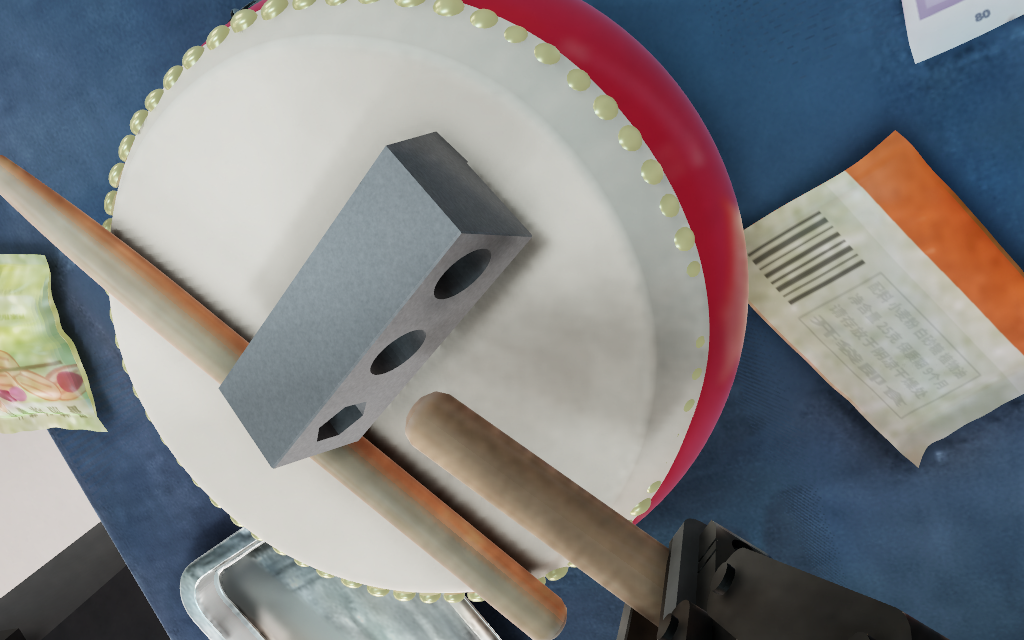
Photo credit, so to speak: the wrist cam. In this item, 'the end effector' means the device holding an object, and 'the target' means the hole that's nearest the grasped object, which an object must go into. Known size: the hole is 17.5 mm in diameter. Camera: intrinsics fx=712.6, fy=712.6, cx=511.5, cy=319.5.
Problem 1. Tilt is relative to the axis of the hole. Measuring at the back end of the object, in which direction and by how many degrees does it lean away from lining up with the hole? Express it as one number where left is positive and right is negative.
-16°

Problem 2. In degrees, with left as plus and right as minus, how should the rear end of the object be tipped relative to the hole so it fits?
+16°

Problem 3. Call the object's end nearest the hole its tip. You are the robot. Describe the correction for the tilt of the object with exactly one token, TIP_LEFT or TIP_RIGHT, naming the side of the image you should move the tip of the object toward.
TIP_RIGHT

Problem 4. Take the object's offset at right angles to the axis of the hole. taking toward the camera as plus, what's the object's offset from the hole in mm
+2.5 mm

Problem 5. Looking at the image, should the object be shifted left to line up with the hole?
No

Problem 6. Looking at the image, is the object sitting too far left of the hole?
Yes

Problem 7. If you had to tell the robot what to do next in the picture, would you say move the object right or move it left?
I'd say move it right.
